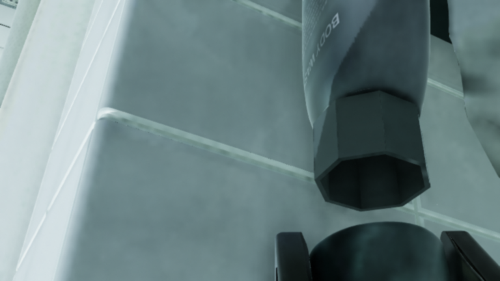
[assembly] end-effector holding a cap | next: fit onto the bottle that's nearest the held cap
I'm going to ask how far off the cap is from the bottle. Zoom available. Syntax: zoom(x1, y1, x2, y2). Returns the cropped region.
zoom(290, 91, 480, 281)
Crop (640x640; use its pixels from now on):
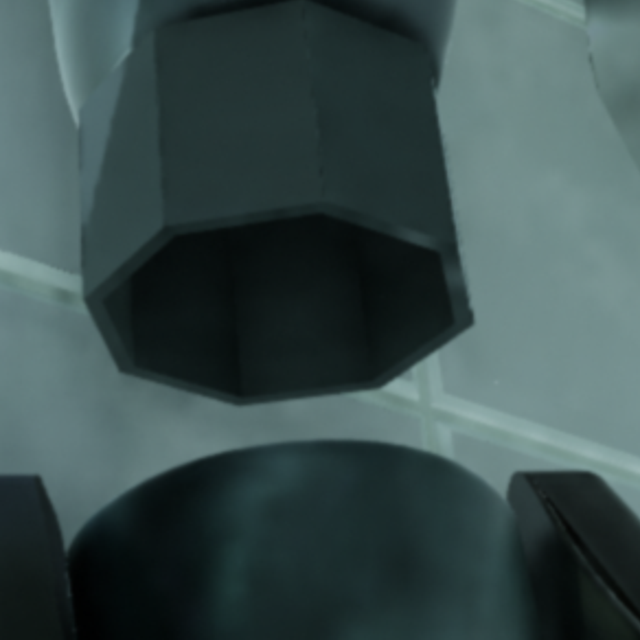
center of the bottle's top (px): (281, 313)
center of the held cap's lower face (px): (283, 537)
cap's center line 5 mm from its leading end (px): (292, 595)
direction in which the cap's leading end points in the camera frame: [-0.01, -0.81, 0.59]
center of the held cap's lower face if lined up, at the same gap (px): (297, 479)
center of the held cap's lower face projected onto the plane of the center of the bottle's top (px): (268, 375)
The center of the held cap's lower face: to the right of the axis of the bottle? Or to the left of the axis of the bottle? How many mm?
left, 1.5 mm
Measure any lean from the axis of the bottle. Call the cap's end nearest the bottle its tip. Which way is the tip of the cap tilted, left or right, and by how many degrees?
Left, 3 degrees
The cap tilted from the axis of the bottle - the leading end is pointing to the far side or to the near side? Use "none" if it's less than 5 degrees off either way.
none
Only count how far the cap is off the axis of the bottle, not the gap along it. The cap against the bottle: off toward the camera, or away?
away
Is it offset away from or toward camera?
Away
